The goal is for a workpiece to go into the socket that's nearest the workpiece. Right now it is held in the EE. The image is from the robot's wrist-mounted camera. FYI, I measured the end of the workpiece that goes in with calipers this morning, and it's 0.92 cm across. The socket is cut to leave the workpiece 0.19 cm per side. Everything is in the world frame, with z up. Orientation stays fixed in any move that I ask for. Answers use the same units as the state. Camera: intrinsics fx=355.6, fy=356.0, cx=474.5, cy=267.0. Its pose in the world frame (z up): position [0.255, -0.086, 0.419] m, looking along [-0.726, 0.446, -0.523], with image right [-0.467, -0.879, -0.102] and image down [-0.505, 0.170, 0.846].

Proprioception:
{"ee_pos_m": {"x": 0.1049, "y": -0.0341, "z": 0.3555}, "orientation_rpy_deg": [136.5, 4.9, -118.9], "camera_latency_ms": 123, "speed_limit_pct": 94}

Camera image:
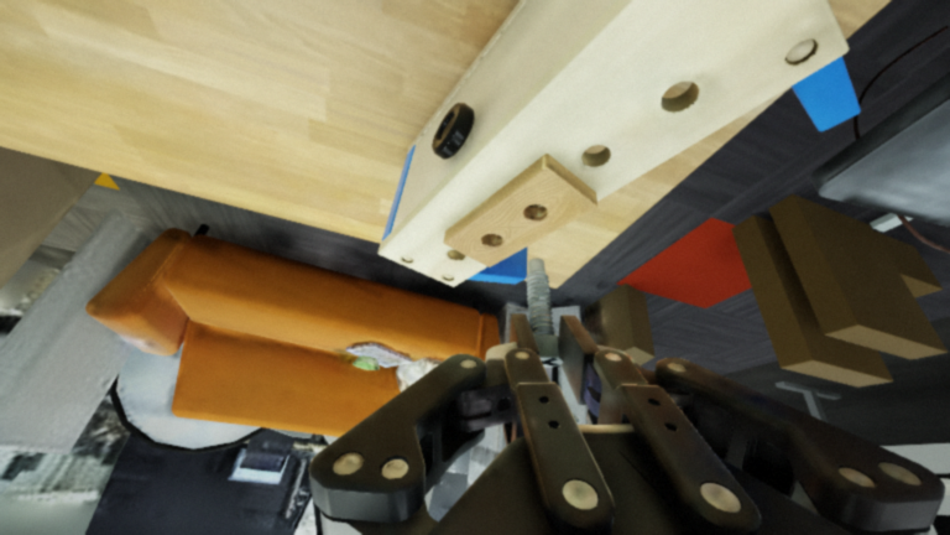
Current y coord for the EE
-0.0341 m
